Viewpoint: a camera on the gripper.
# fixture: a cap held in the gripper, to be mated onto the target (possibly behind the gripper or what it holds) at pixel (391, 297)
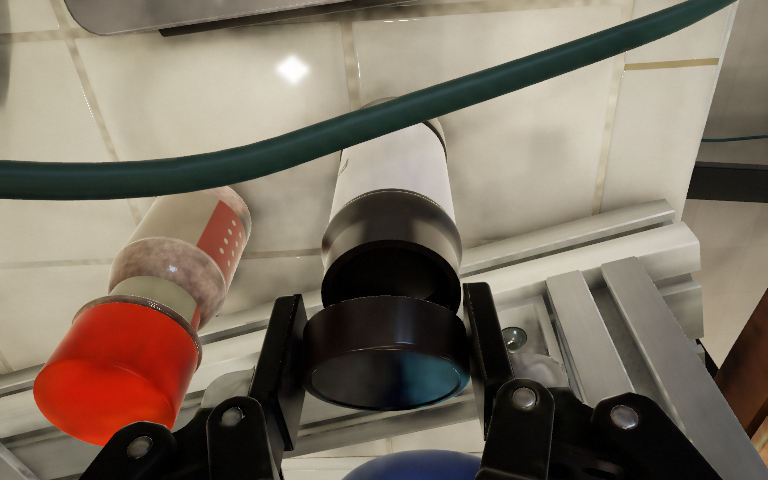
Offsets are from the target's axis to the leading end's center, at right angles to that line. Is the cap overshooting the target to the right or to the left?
left
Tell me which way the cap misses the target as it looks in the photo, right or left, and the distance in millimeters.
Left, 1.7 millimeters
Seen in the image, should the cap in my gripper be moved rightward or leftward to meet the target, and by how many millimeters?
Rightward, 1.7 mm
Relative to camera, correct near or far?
Near
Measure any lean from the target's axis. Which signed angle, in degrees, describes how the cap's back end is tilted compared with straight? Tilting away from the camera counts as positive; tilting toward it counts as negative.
+20°
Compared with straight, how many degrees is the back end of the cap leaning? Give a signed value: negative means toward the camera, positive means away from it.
+20°
